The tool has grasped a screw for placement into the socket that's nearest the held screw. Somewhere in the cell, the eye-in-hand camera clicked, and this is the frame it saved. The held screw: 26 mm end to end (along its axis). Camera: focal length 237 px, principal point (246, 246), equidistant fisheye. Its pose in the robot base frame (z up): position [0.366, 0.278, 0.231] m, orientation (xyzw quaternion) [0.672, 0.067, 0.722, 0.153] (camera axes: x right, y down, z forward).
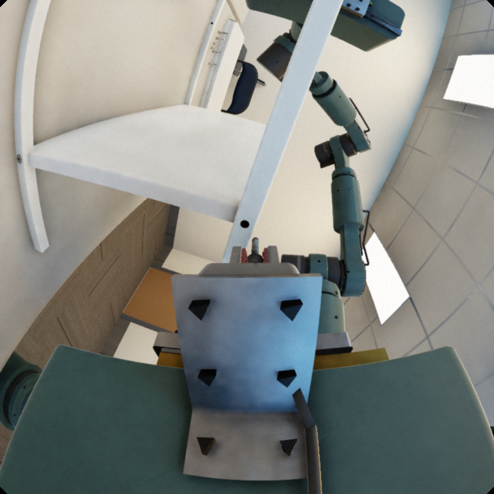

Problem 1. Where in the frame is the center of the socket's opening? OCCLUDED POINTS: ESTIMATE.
(244, 224)
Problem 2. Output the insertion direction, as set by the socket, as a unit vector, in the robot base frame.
[0.87, 0.50, 0.00]
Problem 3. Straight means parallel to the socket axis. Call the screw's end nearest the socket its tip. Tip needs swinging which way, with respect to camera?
Toward the camera.
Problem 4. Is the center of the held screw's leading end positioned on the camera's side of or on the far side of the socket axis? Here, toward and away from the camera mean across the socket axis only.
far side
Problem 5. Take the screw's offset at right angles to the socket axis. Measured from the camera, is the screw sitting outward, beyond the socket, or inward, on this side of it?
Outward
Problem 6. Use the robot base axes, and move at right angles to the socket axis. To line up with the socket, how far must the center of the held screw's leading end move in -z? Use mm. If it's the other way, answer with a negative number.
10.2
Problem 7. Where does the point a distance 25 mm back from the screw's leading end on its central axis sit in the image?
(254, 260)
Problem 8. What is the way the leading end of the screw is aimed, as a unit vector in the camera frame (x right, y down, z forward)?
[0.05, -0.51, 0.86]
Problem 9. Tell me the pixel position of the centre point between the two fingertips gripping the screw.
(255, 258)
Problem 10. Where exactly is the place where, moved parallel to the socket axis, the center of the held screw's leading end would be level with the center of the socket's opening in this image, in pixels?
(256, 234)
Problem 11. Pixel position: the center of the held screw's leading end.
(255, 239)
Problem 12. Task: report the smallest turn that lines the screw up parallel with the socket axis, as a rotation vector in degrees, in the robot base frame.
[1, -2, 6]
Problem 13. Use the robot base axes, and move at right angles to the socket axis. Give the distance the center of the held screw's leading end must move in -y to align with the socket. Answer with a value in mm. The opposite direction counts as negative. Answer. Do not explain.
-4.4
